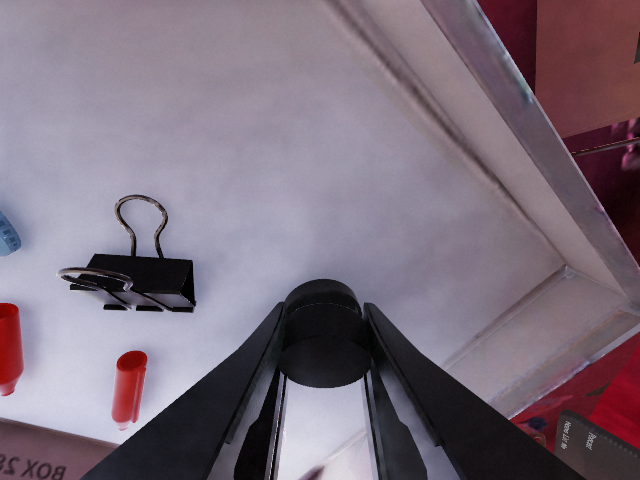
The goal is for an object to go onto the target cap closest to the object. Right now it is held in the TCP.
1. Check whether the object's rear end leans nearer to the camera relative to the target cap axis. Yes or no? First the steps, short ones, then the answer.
Leading end at (324, 331)
10 mm back along its center line: (324, 356)
If it were straight, that would be at (328, 353)
The difference has a component of 2.8 px further from the camera
At about 2.07 px/mm, that's 2.8 / 2.07 = 1.4 mm
Its rear end leans asin(1.4 / 10) = 8° that way, so its leading end points nearer to the camera
Answer: no

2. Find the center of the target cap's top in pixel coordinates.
(322, 323)

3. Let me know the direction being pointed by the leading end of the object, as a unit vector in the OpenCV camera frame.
[0.00, -0.56, 0.83]

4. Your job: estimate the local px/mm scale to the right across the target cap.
2.6

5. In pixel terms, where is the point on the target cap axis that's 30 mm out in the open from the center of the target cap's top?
(337, 400)

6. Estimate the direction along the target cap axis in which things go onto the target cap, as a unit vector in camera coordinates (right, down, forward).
[-0.12, -0.43, 0.90]

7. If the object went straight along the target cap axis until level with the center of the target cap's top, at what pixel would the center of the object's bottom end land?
(322, 323)

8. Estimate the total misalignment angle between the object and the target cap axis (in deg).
11
